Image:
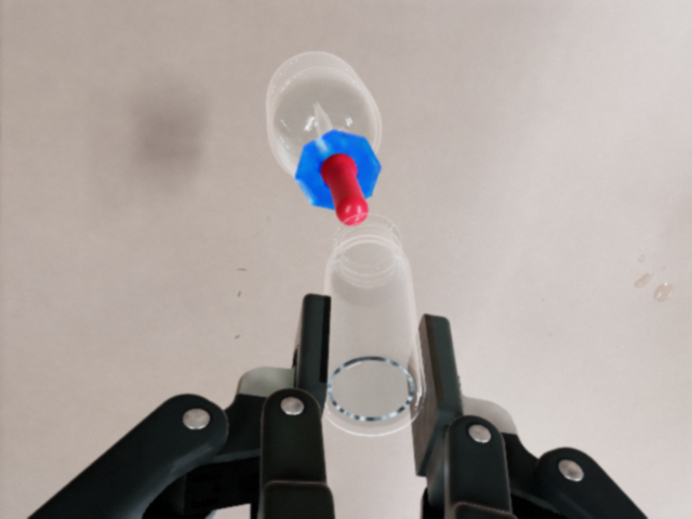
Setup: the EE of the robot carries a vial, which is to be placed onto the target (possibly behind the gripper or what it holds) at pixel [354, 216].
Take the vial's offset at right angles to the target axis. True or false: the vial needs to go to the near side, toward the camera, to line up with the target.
False
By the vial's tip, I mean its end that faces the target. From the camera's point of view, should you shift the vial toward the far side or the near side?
The far side
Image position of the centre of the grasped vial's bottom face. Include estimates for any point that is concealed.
[367, 242]
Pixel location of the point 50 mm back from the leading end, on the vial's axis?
[369, 336]
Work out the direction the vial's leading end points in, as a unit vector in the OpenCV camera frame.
[0.02, -0.54, 0.84]
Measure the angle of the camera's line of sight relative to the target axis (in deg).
30°
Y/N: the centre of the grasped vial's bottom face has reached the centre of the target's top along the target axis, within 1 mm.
No
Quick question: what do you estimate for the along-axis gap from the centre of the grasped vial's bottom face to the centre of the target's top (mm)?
28 mm
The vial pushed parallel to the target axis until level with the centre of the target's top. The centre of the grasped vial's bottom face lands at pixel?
[354, 205]
